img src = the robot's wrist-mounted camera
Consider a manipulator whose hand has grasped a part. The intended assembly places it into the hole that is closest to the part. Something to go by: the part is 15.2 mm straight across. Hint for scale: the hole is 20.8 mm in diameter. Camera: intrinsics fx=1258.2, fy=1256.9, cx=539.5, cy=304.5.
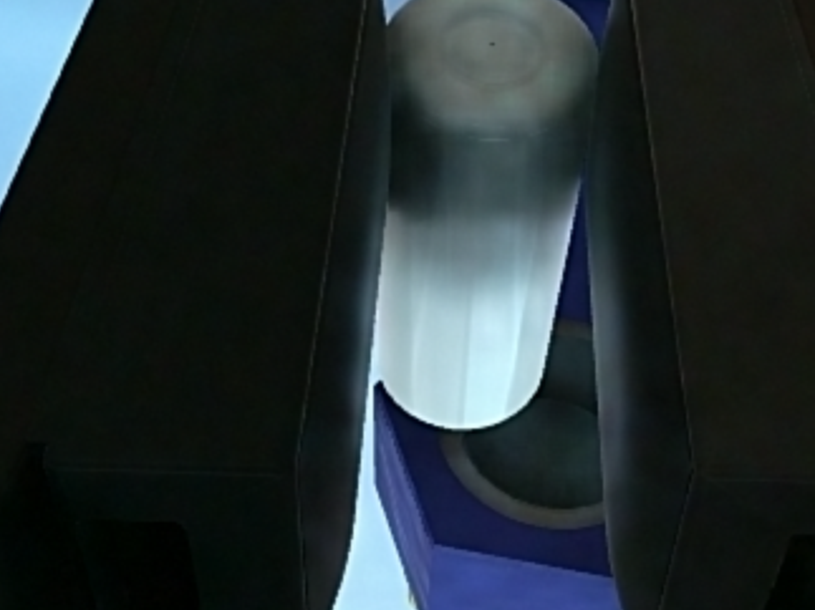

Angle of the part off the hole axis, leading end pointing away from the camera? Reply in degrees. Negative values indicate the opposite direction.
1

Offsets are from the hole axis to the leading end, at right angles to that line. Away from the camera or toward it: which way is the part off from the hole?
toward

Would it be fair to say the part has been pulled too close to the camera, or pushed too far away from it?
pulled

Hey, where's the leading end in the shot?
(460,358)

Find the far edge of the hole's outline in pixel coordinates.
(568,334)

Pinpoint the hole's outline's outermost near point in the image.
(545,507)

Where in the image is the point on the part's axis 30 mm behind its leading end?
(482,135)

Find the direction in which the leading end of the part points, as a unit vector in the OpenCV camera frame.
[-0.10, 0.57, 0.82]

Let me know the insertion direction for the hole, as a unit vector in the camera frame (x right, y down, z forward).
[-0.10, 0.58, 0.81]

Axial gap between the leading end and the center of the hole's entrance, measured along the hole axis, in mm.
14.9 mm

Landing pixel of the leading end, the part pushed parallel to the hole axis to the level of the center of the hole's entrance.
(453,438)
